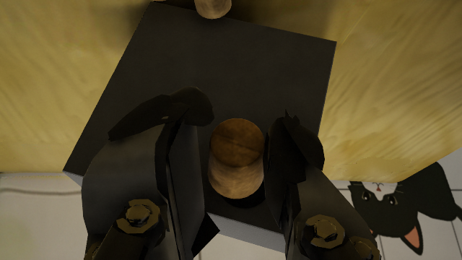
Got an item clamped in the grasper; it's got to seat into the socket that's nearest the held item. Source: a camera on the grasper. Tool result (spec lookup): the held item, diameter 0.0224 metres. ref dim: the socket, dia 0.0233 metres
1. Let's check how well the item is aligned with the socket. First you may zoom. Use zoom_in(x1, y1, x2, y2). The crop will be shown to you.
zoom_in(150, 100, 280, 230)
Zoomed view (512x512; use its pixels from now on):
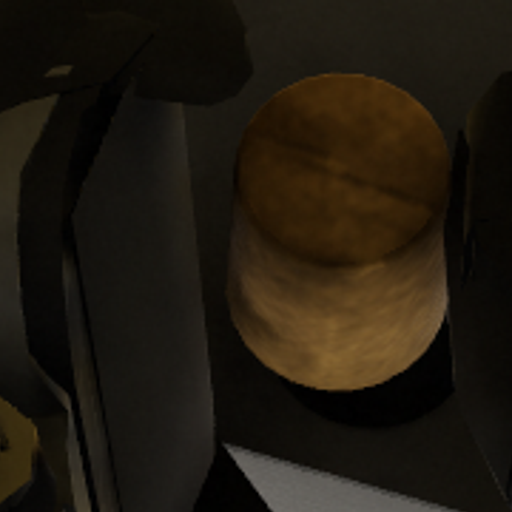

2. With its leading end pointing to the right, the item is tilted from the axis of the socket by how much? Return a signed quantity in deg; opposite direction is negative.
0

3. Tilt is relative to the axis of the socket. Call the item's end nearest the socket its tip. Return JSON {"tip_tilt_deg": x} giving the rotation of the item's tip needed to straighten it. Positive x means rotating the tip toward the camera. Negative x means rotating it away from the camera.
{"tip_tilt_deg": 2}

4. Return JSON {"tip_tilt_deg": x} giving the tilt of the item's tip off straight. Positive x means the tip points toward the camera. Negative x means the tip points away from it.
{"tip_tilt_deg": -2}
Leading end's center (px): [337, 282]
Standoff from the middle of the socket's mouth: 12.5 mm
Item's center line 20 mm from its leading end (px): [340, 212]
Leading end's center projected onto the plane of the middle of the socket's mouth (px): [336, 321]
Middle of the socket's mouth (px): [370, 322]
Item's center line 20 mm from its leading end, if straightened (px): [339, 205]
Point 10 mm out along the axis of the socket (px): [373, 291]
